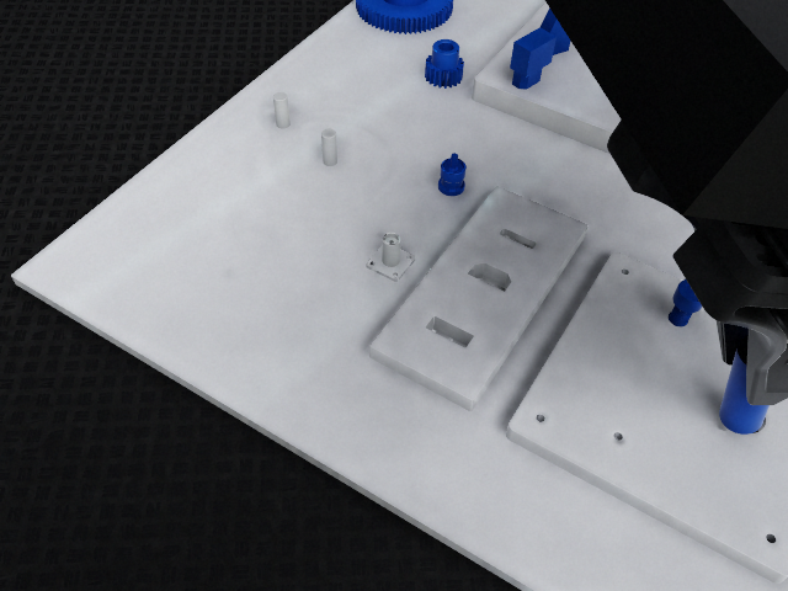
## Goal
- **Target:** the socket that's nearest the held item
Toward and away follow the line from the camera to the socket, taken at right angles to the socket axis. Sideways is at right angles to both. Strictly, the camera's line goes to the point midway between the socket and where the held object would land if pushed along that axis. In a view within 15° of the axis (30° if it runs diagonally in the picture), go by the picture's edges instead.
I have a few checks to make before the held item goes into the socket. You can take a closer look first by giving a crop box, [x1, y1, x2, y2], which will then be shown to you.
[640, 370, 770, 500]
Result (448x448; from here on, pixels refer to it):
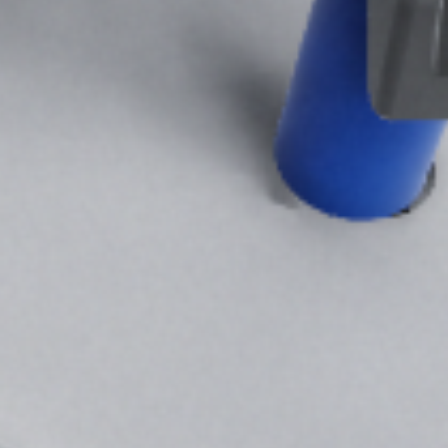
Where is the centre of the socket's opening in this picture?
(357, 150)
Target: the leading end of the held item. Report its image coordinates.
(349, 158)
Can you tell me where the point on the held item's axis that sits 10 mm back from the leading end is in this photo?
(363, 116)
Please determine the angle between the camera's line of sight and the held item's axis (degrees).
29°
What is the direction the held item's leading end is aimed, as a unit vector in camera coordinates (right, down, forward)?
[0.20, 0.58, 0.79]
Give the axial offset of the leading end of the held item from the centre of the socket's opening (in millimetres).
4.6 mm
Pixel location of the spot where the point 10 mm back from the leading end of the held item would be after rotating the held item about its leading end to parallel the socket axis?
(383, 111)
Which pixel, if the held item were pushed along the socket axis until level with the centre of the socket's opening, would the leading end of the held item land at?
(334, 178)
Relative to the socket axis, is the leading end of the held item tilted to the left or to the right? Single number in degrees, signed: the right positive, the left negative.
8
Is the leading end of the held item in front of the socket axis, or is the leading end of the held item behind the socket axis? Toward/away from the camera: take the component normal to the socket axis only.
in front
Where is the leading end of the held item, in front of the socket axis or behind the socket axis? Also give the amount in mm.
in front, 5.2 mm
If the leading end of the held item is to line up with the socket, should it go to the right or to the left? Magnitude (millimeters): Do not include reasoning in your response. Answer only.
right, 0.3 mm
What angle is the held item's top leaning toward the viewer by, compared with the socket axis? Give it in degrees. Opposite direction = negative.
11
